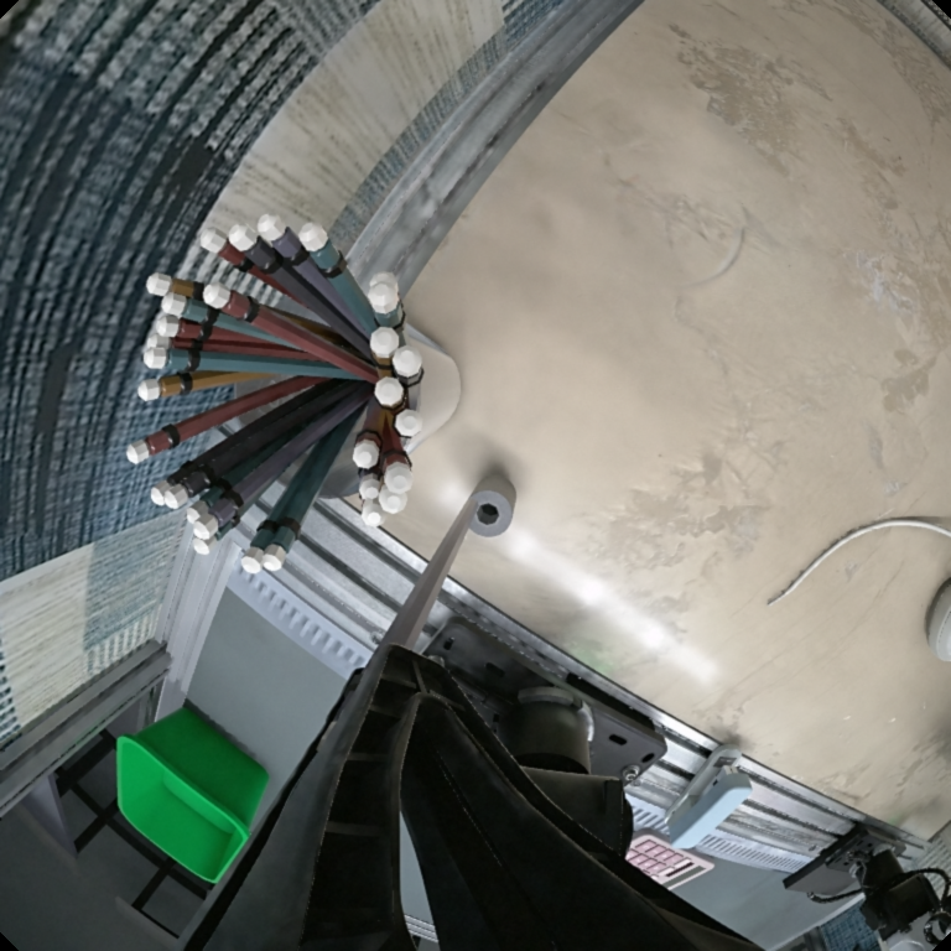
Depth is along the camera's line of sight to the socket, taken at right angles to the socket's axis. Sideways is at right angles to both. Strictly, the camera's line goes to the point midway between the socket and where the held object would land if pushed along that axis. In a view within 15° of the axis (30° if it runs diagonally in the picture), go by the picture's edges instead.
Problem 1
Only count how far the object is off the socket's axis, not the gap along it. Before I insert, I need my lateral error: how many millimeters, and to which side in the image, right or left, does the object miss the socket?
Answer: 9.5 mm, left
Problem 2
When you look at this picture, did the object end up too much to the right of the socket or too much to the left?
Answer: left
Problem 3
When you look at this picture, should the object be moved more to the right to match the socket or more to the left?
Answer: right
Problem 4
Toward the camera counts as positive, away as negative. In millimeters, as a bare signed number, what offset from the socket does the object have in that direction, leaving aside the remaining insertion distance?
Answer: 5.9
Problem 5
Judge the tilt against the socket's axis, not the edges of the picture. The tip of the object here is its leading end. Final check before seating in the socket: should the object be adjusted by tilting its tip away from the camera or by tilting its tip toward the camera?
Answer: It should be adjusted by tilting its tip 4° toward the camera.
